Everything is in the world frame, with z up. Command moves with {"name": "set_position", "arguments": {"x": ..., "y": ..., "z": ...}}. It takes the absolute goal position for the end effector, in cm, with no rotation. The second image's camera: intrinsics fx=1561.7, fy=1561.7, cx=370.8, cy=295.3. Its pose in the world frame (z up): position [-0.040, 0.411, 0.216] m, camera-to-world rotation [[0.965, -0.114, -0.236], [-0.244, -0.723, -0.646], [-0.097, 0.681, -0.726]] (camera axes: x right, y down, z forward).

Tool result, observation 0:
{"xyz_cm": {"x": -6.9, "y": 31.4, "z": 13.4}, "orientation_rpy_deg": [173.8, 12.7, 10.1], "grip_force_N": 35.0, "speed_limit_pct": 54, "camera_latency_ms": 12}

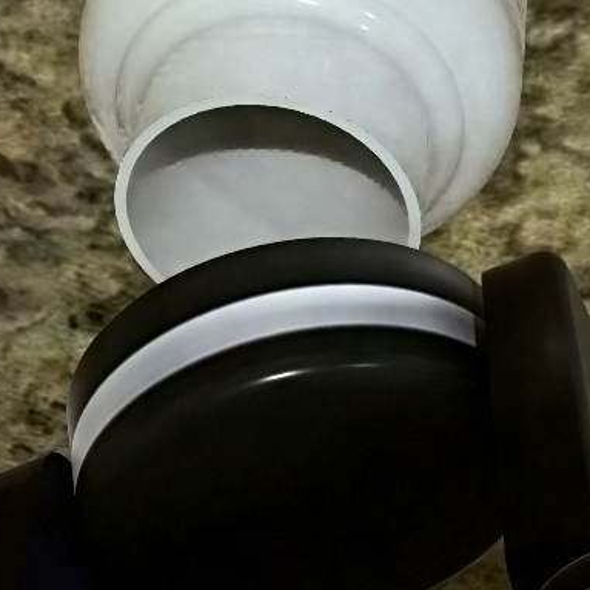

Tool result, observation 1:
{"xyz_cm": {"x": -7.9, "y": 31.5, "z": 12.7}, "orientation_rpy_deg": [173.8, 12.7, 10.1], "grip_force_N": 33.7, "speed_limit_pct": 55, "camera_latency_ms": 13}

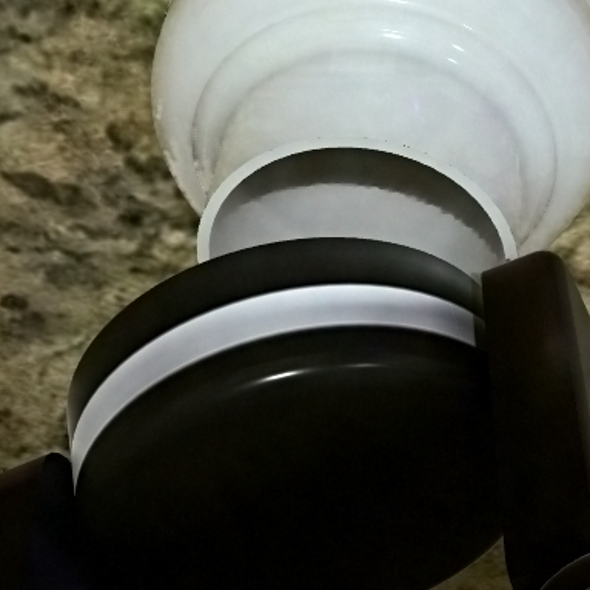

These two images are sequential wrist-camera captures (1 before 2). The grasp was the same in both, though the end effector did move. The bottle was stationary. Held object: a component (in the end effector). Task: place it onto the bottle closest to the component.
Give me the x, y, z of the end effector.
{"x": -7.9, "y": 31.5, "z": 12.7}
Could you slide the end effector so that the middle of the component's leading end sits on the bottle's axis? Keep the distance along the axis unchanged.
{"name": "set_position", "arguments": {"x": -7.5, "y": 31.5, "z": 12.7}}
